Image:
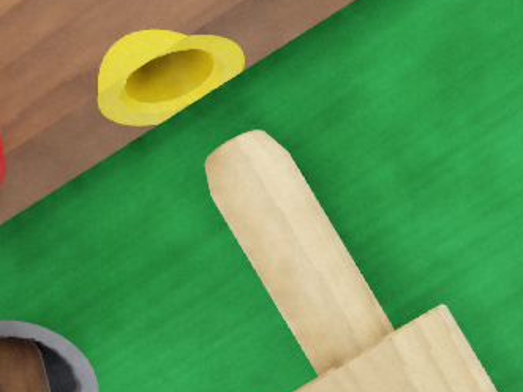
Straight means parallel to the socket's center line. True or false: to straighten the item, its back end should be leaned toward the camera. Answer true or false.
true

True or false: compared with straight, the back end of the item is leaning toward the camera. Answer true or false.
false

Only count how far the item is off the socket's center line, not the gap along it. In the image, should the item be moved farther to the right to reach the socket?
No

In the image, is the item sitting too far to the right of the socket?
Yes

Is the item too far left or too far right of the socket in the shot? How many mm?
Right, 3 mm

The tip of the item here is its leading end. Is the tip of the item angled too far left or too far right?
Too far left
